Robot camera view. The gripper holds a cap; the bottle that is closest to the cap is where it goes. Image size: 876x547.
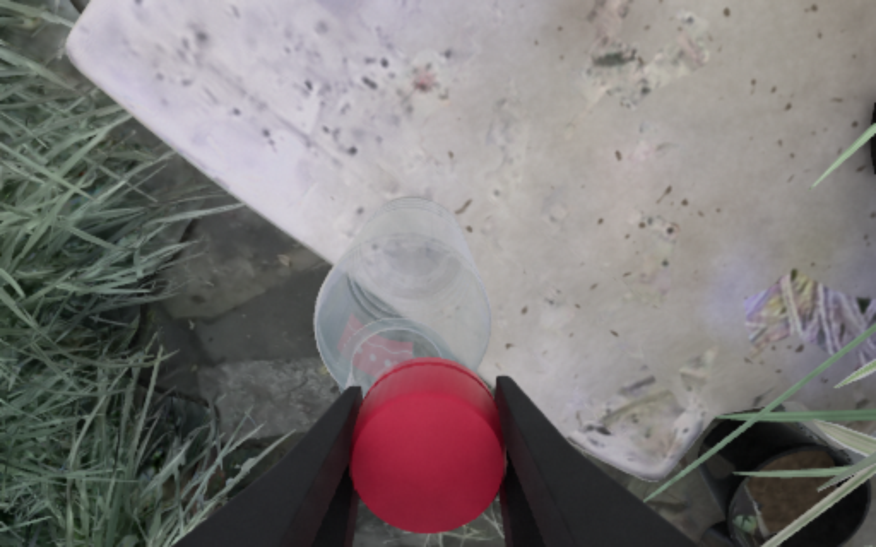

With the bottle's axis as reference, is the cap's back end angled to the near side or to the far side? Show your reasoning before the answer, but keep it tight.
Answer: Leading end at [429, 421]
10 mm back along its center line: [428, 445]
If it were straight, that would be at [429, 448]
The difference has a component of 2.5 px to the near side
At about 4.16 px/mm, that's 2.5 / 4.16 = 0.6 mm
Its back end leans asin(0.6 / 10) = 3° that way, so its leading end points to the far side
Answer: near side
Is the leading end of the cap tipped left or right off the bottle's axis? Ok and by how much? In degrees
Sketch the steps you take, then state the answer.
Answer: Leading end at [429, 421]
10 mm back along its center line: [428, 445]
If it were straight, that would be at [429, 448]
The difference has a component of 1.3 px left
At about 4.77 px/mm, that's 1.3 / 4.77 = 0.3 mm
Its back end leans asin(0.3 / 10) = 2° that way, so its leading end points right
Answer: right, 2°
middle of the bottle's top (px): [393, 405]
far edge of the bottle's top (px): [391, 450]
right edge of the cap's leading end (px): [498, 425]
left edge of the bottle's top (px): [341, 403]
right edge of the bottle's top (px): [445, 408]
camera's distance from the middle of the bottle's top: 12.3 cm
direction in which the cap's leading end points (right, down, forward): [0.00, -0.20, 0.98]
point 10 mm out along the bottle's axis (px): [390, 429]
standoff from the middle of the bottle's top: 7.0 mm
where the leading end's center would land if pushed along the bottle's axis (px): [428, 405]
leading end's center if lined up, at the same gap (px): [391, 421]
